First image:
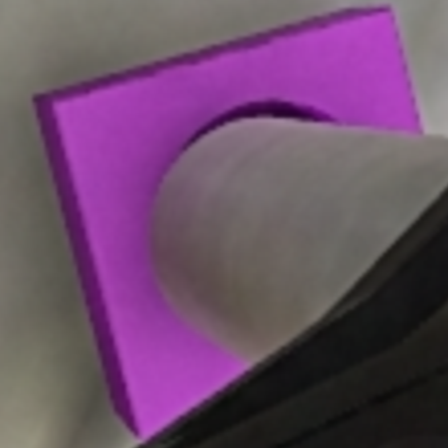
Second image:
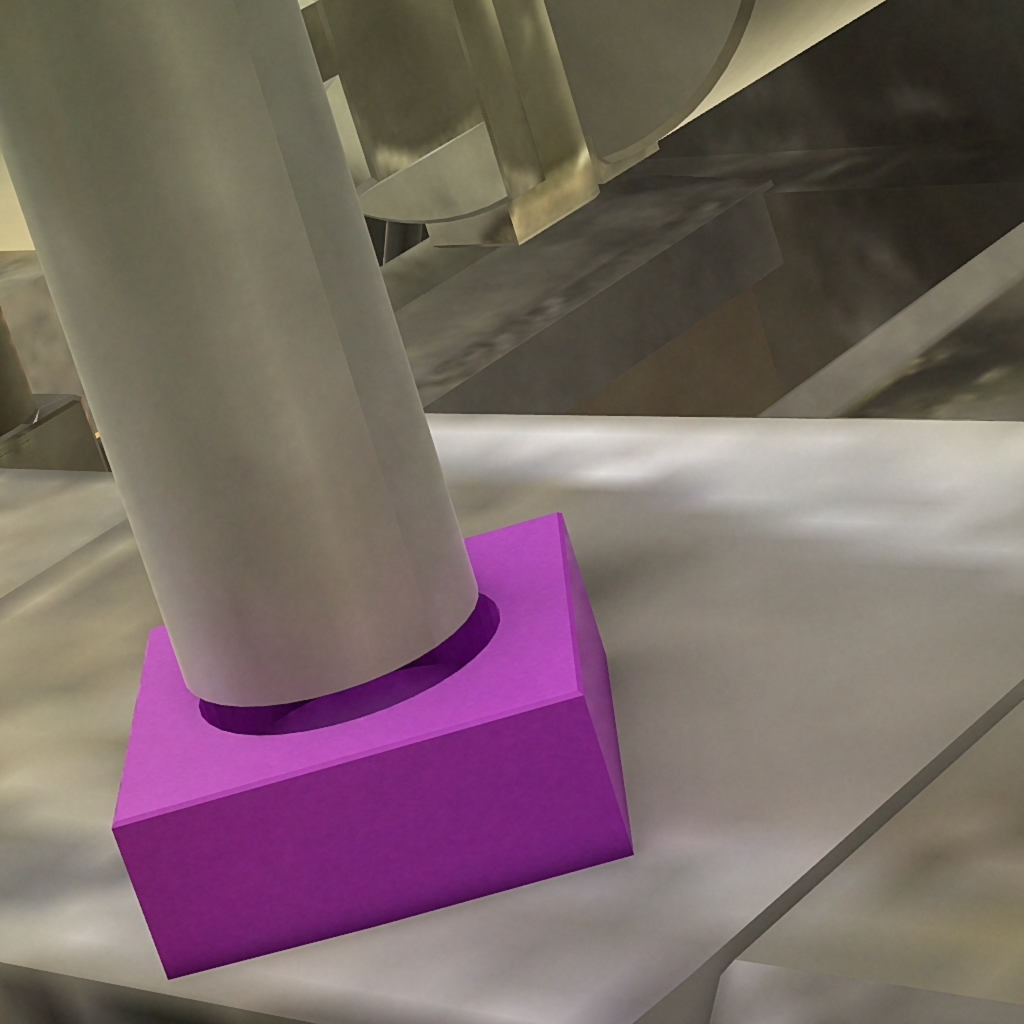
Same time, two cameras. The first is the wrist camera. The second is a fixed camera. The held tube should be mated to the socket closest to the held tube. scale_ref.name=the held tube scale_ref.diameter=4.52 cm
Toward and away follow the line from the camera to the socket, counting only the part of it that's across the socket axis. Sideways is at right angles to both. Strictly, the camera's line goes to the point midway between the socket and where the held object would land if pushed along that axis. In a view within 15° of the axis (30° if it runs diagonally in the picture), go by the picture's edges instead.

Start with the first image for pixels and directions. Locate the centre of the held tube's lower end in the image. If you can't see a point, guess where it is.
x=262, y=233
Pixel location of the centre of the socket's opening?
x=273, y=216
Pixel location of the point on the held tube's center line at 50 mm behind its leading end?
x=351, y=264
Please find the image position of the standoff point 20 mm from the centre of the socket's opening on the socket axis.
x=304, y=228
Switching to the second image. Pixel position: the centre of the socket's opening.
x=349, y=658
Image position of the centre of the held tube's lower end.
x=330, y=632
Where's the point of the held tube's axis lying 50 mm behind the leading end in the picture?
x=229, y=321
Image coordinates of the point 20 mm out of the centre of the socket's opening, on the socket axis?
x=307, y=536
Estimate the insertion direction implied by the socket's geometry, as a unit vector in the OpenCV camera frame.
[0.28, 0.90, 0.34]
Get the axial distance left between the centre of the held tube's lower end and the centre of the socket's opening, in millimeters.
3.3 mm
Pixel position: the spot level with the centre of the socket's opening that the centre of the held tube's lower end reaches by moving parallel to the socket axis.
x=337, y=651
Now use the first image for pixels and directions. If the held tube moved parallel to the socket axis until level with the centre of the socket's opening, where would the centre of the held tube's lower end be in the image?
x=257, y=231
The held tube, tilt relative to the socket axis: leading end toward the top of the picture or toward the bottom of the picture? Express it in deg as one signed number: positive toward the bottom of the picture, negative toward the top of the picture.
1.1
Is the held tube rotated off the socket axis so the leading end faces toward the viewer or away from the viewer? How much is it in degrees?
Toward, 0.1 degrees
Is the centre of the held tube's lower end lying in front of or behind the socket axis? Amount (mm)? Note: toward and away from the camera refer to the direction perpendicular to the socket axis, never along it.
In front, 1.9 mm
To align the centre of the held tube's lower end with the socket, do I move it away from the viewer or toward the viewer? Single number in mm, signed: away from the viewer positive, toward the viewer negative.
1.9
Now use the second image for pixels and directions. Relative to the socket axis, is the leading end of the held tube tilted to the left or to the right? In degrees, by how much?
Left, 0.7 degrees
